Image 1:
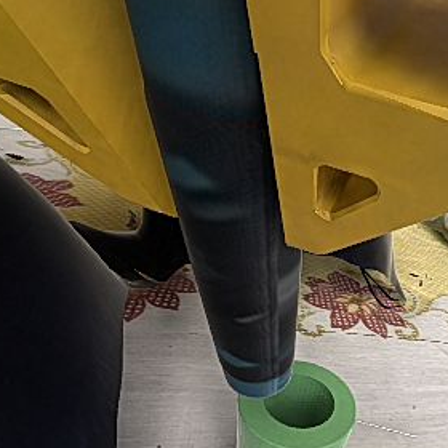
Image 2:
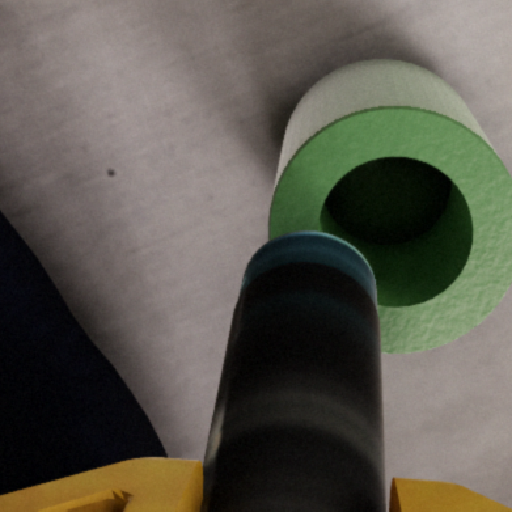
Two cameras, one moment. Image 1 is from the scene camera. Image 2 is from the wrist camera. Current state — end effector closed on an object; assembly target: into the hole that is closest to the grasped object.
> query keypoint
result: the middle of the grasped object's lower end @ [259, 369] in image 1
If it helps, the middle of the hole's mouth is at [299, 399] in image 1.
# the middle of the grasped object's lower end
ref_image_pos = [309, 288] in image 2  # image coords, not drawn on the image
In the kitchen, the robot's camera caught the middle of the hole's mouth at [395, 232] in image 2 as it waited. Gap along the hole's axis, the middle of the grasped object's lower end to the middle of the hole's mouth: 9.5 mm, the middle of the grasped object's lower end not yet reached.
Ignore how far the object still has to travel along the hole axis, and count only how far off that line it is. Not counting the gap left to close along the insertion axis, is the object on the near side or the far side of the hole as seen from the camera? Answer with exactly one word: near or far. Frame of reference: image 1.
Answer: near
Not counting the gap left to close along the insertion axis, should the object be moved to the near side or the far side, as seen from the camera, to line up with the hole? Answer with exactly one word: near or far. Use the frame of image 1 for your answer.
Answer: far
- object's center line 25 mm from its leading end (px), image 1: [250, 283]
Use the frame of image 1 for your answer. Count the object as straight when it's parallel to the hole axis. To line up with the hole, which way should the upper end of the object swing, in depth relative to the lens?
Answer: Away from the lens
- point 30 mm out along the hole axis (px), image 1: [322, 295]
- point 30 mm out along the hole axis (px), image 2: [413, 328]
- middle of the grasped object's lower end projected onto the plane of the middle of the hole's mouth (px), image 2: [310, 261]
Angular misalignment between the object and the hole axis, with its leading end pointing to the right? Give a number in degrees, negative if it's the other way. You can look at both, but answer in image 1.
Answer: 4
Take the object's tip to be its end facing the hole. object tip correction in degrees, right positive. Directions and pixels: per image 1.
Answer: -4
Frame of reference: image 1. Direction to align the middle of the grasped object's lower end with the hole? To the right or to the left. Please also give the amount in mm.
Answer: right, 10.5 mm
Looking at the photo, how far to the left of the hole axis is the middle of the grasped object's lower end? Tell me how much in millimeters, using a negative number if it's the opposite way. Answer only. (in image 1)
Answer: 10.5
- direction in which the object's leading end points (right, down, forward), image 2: [0.07, -0.34, 0.94]
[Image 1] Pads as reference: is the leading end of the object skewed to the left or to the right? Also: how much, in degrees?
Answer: 0°
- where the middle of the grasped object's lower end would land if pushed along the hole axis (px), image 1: [256, 397]
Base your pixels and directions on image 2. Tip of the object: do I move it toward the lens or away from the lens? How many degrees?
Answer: Away from the lens, 14°
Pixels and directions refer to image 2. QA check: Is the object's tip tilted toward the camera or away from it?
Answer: The tip is tilted 14° toward the camera.
